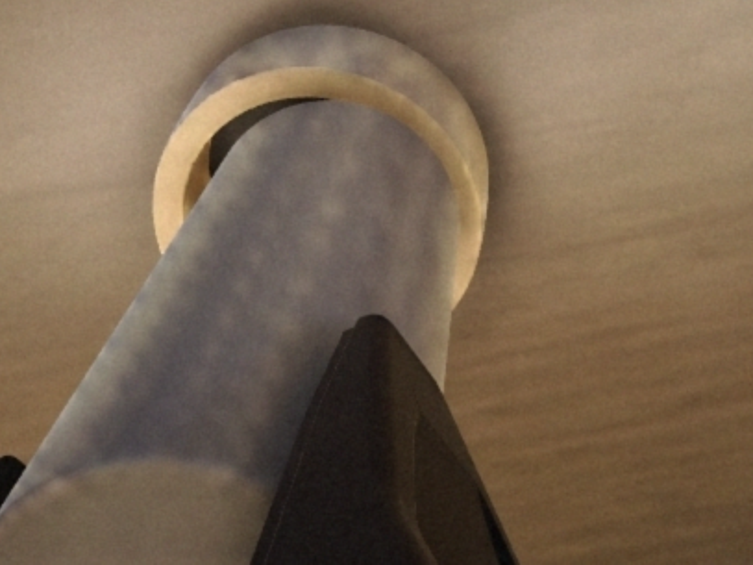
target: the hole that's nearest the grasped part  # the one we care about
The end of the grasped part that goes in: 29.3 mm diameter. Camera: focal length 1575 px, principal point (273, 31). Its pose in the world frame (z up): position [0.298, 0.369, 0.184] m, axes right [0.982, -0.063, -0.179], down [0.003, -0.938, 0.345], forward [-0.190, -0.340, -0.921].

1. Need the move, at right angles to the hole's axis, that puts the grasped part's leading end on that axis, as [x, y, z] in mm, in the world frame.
[-3.4, -3.1, 0.0]

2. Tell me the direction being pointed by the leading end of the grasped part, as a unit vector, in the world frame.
[-0.05, -0.15, -0.99]

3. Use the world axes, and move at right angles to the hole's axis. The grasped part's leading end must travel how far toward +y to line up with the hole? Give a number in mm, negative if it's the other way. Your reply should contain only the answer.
-3

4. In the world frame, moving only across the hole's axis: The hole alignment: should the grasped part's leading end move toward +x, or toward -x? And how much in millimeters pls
-x, 3 mm

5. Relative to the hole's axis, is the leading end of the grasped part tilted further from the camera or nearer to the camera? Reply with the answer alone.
Further

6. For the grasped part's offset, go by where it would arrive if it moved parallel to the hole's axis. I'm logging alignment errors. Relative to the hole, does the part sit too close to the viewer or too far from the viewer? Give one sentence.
It sits too close to the viewer.

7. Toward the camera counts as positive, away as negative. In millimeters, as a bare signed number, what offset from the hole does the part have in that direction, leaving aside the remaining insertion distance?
4

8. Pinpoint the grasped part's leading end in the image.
(333, 219)

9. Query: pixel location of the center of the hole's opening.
(313, 222)

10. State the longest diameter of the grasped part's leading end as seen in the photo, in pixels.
251 px

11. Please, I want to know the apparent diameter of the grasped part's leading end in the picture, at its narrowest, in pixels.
235 px

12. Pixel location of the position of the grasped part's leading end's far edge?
(297, 330)

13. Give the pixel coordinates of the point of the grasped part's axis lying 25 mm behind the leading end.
(308, 298)

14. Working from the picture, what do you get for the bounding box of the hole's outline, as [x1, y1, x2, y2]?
[184, 98, 447, 338]

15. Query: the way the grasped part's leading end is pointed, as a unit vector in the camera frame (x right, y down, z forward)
[0.14, -0.20, 0.97]

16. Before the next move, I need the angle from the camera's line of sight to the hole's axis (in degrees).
29 degrees

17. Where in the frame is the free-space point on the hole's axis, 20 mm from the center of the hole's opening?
(285, 306)

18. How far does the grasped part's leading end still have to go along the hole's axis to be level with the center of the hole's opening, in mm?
5 mm

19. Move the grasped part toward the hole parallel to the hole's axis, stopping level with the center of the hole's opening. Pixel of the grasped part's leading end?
(340, 200)

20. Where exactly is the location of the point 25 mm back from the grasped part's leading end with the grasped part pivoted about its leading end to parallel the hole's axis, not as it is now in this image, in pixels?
(298, 331)
